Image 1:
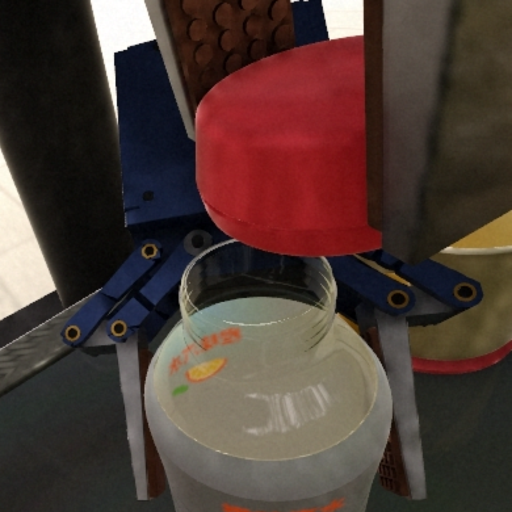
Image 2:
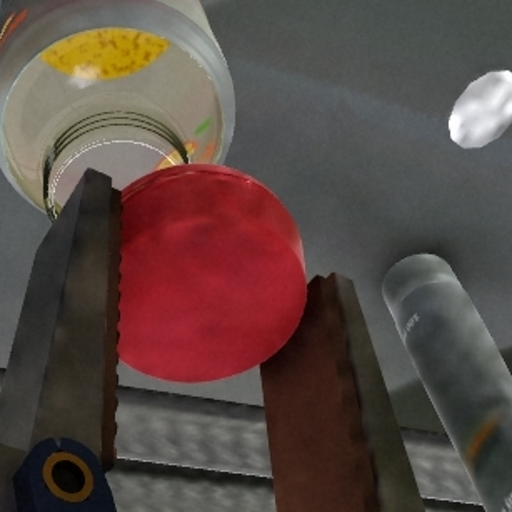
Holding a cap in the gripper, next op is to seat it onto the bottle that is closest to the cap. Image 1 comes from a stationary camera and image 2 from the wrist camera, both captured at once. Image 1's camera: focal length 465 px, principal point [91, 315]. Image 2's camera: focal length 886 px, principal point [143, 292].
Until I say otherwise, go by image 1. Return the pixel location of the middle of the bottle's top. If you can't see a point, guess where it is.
[253, 276]
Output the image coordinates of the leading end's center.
[322, 191]
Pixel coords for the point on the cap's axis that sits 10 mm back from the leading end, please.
[324, 133]
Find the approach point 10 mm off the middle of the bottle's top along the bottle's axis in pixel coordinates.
[251, 236]
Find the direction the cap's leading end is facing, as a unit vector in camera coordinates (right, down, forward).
[0.28, 0.71, 0.64]
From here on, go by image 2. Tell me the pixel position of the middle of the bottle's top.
[120, 202]
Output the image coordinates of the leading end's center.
[189, 247]
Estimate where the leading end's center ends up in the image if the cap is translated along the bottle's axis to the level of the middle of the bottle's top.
[178, 190]
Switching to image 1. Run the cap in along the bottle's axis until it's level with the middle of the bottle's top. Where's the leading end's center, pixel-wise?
[315, 286]
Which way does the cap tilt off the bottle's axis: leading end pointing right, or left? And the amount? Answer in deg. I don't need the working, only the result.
1° right
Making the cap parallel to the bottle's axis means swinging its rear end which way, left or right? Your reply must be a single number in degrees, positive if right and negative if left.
1
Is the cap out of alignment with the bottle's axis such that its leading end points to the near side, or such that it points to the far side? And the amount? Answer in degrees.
1° to the far side
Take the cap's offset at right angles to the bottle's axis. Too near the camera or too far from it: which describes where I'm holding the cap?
Too near the camera.
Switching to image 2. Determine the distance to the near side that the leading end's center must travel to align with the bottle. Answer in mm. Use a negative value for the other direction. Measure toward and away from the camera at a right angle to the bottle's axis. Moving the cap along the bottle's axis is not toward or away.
-1
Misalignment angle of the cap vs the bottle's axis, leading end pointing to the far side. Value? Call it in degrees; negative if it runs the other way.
-1
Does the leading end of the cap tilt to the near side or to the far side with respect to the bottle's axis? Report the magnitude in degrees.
1° to the near side
